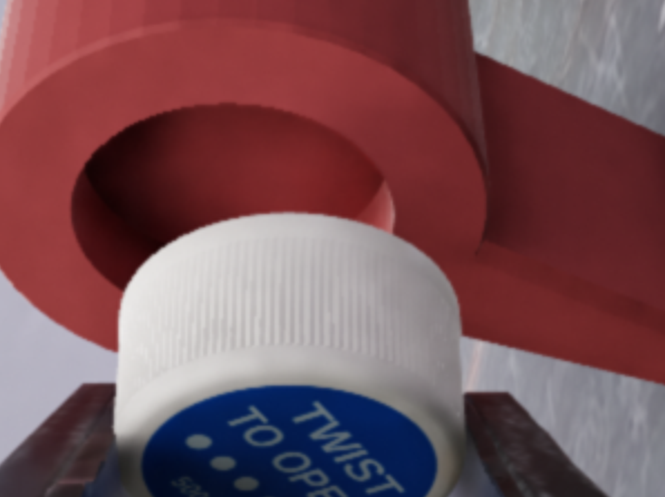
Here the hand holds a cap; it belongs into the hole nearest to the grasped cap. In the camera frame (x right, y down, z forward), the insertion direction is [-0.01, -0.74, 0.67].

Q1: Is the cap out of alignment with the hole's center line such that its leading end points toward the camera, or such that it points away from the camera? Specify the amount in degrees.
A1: toward, 1 degree
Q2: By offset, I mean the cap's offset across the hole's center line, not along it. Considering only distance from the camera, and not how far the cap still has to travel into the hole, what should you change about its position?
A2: Move it farther from the camera
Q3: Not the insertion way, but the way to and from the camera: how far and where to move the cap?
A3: 3.1 mm farther from the camera
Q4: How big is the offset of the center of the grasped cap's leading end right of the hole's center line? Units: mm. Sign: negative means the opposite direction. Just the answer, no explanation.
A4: 5.6
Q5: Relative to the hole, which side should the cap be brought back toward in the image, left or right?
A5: Left
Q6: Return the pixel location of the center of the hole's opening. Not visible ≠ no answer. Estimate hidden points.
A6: [232, 221]
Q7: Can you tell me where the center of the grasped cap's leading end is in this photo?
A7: [290, 324]
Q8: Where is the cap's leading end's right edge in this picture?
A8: [458, 327]
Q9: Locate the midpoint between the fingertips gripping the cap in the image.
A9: [295, 349]
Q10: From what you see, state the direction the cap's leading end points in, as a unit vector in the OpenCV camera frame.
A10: [-0.01, -0.75, 0.66]
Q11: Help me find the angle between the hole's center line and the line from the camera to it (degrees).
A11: 47 degrees
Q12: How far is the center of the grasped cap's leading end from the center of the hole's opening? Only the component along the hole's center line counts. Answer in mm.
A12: 15.4 mm
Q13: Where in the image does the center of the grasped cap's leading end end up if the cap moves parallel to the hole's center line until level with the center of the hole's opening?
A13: [290, 201]
